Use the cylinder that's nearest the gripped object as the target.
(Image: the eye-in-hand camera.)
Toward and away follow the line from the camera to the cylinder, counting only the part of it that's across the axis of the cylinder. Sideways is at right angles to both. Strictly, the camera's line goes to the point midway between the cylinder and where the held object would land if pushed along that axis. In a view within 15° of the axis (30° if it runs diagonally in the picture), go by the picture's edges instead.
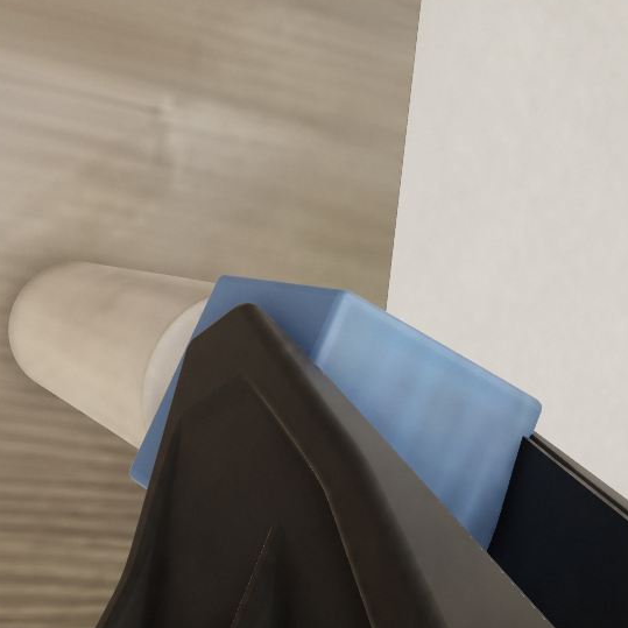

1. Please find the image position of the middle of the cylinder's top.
[241, 390]
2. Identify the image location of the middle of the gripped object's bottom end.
[268, 417]
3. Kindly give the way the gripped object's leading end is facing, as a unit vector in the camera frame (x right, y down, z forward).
[-0.45, -0.03, 0.89]
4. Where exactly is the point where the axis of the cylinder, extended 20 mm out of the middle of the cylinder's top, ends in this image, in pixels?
[308, 416]
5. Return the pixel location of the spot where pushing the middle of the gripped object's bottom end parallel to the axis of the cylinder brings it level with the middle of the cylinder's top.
[213, 394]
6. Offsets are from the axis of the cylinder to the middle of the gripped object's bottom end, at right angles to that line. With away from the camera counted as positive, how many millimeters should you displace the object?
4 mm
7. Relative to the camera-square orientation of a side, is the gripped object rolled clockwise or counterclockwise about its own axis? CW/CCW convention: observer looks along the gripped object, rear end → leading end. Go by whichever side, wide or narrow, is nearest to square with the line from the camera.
Clockwise
